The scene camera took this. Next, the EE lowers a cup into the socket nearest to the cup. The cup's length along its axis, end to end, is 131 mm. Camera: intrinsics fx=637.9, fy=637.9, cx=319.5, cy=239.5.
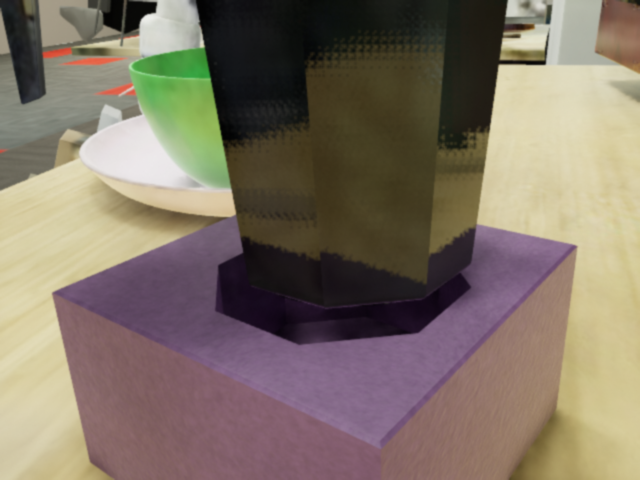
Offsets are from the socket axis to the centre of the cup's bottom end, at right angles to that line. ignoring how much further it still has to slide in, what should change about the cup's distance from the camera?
make it closer
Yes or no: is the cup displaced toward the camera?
No
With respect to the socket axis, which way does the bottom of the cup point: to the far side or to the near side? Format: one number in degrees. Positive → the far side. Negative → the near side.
-3.4
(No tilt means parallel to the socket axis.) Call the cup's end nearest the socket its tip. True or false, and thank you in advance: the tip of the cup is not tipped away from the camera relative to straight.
True
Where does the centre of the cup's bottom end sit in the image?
[354, 262]
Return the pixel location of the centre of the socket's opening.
[338, 275]
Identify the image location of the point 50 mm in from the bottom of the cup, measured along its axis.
[347, 41]
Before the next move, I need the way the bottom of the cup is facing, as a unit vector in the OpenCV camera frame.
[0.05, 0.94, 0.33]
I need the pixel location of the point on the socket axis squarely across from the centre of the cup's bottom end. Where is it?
[337, 267]
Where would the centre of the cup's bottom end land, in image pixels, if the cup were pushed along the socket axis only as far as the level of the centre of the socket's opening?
[354, 270]
